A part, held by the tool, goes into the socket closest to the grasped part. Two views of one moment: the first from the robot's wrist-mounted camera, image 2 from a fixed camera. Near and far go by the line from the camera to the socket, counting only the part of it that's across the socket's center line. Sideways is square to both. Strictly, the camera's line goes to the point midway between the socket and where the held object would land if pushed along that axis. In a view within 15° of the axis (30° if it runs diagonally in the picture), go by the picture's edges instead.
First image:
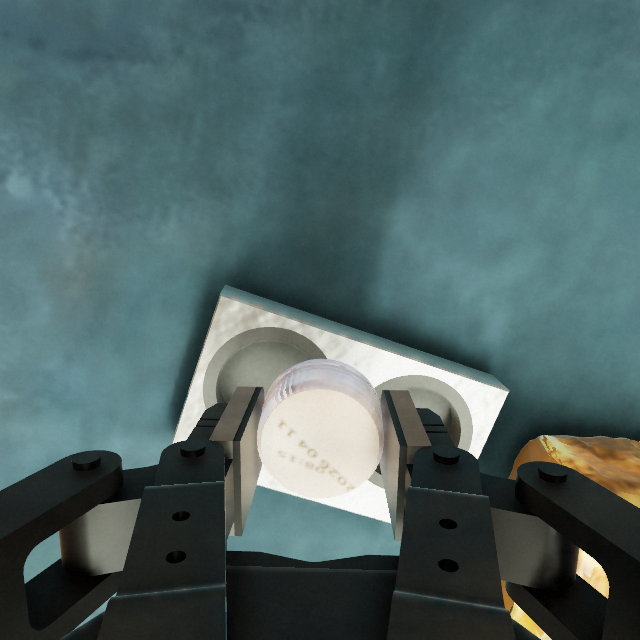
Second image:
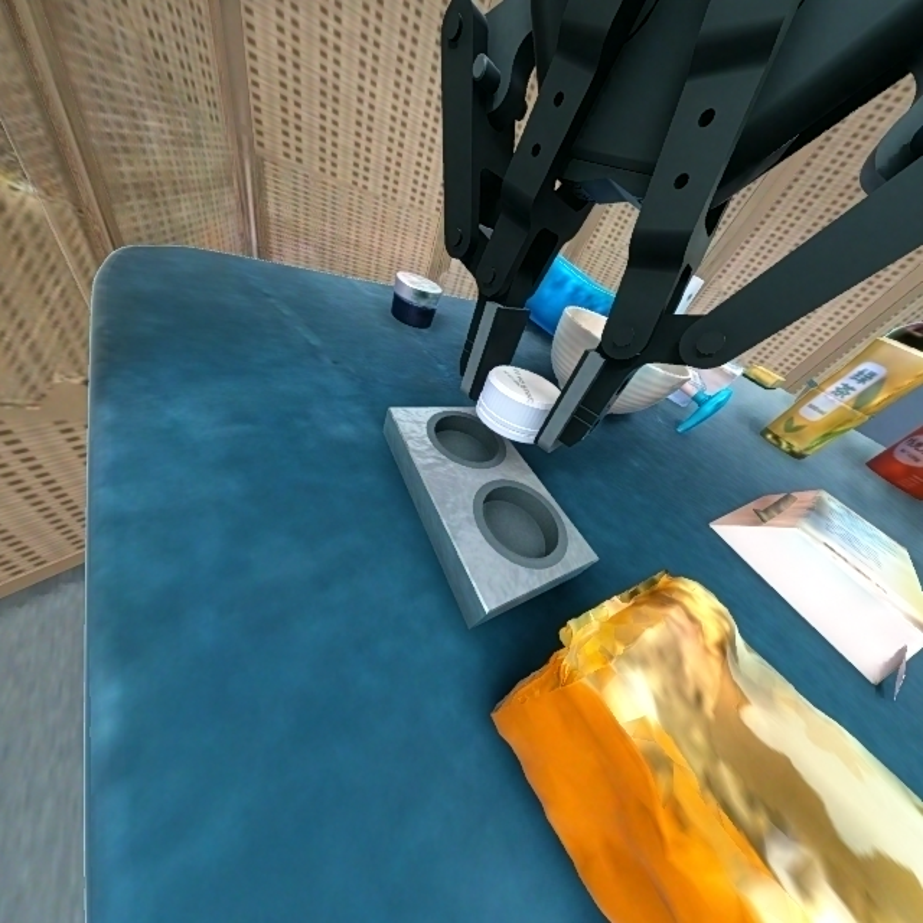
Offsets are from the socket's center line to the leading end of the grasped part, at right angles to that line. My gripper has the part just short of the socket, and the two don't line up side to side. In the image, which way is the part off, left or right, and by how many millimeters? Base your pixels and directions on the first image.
Right, 15.0 mm

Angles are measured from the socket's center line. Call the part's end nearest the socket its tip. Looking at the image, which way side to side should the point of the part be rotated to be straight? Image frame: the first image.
Left

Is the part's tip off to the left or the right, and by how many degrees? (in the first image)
The right, 4.8°

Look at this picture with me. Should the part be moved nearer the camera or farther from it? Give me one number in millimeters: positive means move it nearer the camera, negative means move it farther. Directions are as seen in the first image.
-0.6 mm

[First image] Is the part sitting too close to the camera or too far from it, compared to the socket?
Too close
